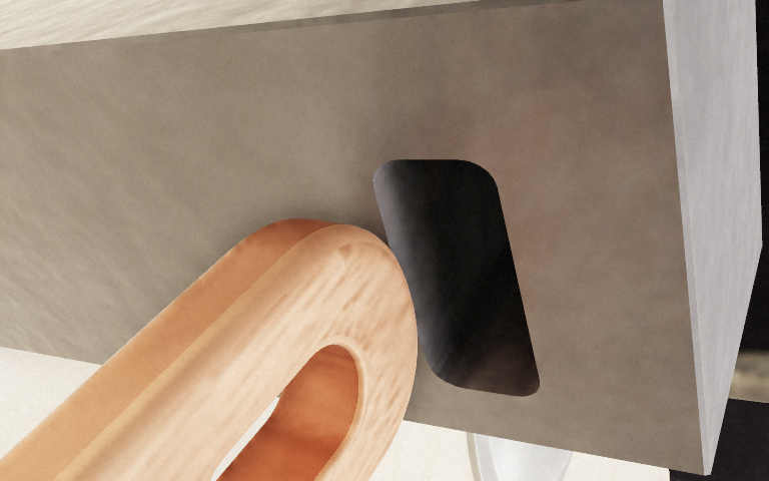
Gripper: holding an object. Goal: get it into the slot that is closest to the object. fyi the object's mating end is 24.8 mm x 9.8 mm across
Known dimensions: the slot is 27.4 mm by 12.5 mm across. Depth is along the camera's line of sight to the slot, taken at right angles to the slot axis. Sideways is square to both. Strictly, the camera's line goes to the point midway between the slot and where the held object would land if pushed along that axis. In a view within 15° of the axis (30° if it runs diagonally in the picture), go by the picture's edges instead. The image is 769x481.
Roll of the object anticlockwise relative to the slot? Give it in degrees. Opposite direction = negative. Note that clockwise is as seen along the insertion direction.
-1
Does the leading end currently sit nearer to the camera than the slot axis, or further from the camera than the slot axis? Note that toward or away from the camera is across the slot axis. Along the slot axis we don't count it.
Further
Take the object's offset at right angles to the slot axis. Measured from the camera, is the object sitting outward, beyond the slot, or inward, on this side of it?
Outward
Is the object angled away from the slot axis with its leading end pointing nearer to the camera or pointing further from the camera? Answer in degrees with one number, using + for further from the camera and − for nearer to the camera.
-4
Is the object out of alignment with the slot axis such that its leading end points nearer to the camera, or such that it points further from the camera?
Nearer
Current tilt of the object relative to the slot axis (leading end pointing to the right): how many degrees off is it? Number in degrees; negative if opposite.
4
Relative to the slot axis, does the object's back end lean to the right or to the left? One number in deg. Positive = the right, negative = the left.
-4
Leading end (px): (379, 279)
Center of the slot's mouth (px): (457, 286)
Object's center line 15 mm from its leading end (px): (285, 386)
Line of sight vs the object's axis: 53 deg
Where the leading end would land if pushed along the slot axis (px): (388, 266)
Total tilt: 5 deg
